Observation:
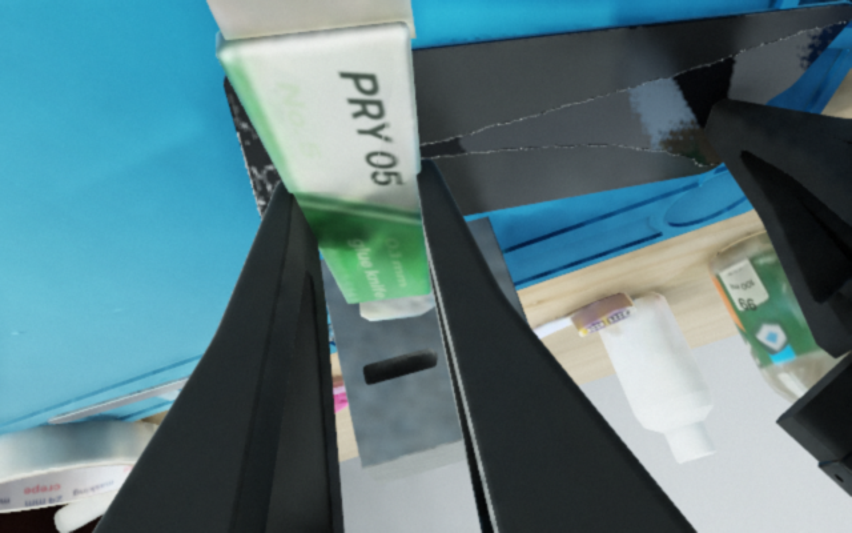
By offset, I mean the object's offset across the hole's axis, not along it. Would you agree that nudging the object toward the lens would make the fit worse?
No
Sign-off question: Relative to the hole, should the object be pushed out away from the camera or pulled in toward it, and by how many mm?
In toward the camera, 6 mm
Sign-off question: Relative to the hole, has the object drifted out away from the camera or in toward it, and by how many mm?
Out away from the camera, 6 mm
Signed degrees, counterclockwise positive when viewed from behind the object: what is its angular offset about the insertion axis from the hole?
-7
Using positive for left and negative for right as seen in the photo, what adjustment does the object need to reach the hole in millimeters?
+2 mm
